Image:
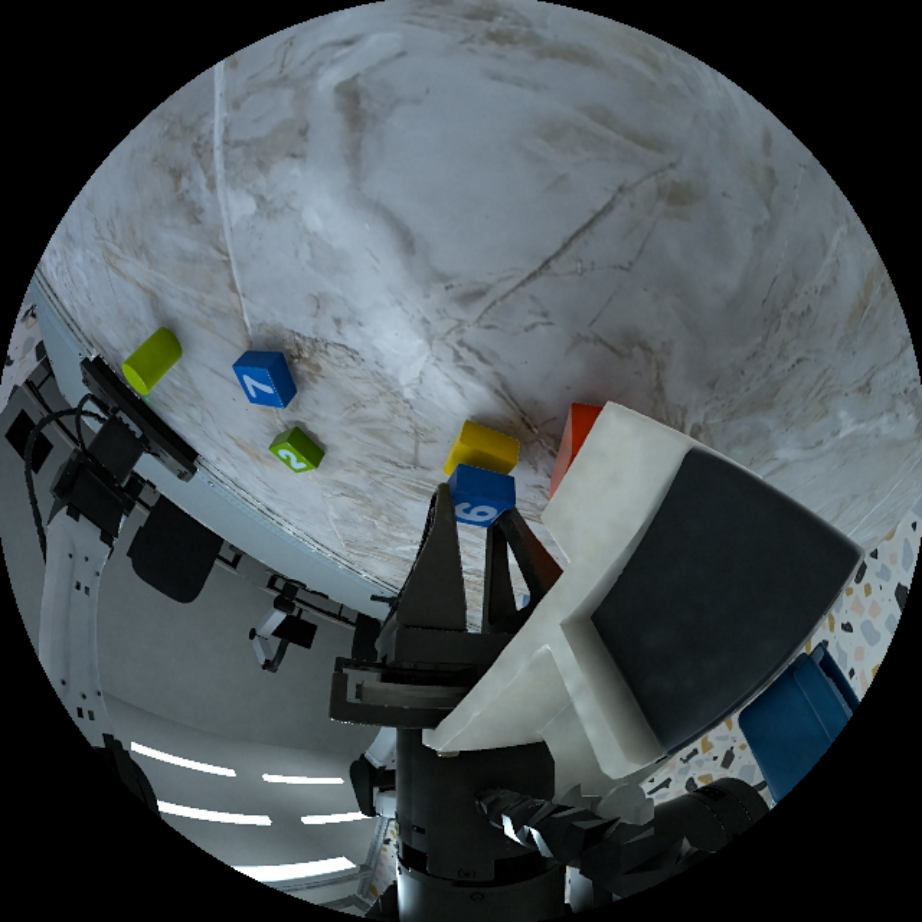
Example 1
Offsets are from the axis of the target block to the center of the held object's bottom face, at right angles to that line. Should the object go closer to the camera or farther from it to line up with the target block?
Closer

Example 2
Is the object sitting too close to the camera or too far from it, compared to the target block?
Too far

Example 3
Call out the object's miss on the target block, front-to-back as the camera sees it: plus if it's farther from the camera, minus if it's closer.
+3.1 mm

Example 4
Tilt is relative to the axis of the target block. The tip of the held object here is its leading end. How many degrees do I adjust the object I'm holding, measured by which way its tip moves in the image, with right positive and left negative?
10°
